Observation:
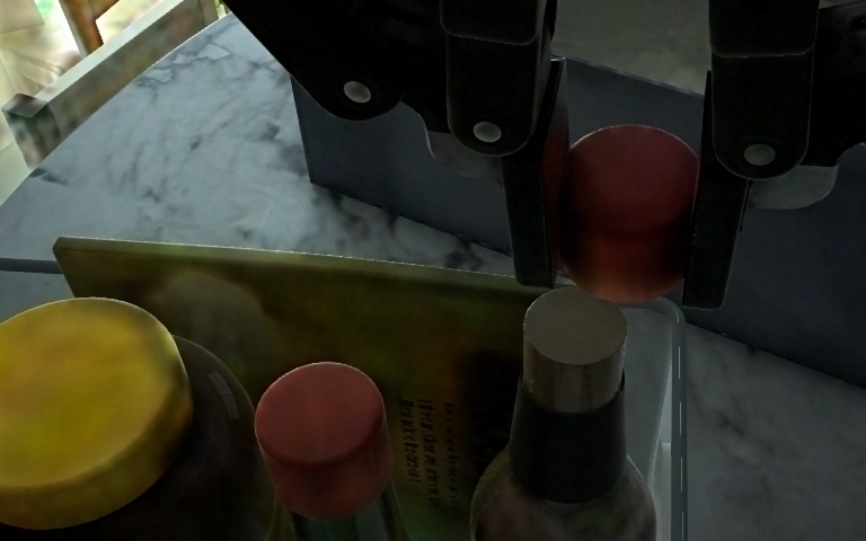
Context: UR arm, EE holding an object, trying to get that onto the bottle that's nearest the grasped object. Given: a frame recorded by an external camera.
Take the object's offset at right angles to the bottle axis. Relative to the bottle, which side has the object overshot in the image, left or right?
Right

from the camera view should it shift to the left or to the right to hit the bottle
to the left

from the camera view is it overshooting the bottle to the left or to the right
to the right

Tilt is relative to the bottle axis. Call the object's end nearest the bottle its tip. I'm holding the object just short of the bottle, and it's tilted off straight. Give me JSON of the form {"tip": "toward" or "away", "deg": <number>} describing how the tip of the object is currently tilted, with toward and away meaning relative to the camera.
{"tip": "away", "deg": 8.7}

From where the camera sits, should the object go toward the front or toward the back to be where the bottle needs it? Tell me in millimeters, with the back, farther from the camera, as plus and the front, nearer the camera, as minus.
+4.2 mm

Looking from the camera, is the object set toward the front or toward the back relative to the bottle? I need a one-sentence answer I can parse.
It is set toward the front.

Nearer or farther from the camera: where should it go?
farther
